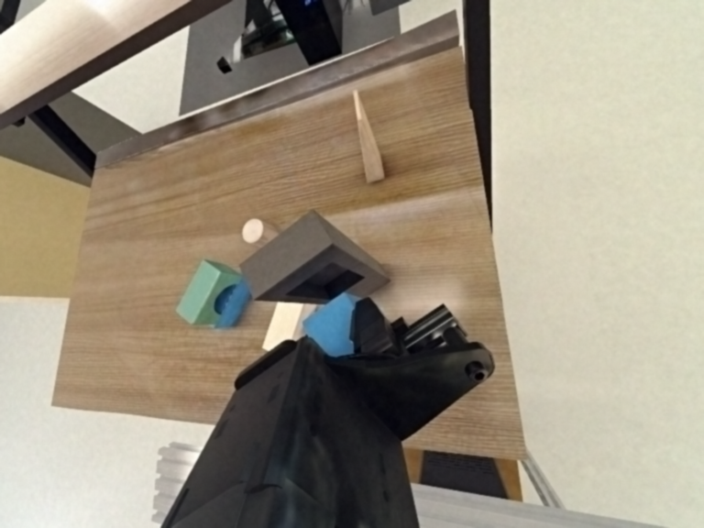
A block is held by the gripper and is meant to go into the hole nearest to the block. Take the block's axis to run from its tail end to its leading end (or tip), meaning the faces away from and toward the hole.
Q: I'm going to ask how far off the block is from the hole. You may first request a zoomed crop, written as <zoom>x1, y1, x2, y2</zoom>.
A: <zoom>240, 200, 390, 350</zoom>
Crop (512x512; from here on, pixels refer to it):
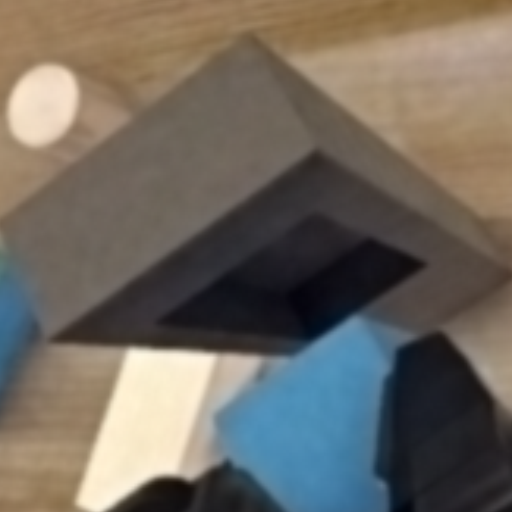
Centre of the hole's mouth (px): [313, 289]
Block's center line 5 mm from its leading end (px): [371, 401]
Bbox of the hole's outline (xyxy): [152, 211, 429, 341]
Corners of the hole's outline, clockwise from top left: [152, 324], [314, 211], [429, 264], [312, 341]
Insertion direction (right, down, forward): [-0.49, -0.81, 0.32]
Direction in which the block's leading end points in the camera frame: [-0.48, -0.78, 0.40]
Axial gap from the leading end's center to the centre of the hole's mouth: 19.4 mm
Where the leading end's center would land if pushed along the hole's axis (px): [310, 290]
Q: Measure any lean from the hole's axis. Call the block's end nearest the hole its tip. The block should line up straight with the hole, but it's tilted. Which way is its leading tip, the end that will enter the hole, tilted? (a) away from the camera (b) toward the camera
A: a
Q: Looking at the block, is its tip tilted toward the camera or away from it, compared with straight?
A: away
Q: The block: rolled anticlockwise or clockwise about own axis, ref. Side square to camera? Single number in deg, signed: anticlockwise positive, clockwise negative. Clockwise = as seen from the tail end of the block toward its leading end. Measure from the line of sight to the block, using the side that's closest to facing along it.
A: +18
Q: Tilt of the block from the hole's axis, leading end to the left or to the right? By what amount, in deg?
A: 0°
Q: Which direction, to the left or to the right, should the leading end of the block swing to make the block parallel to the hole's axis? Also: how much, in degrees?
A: 0°
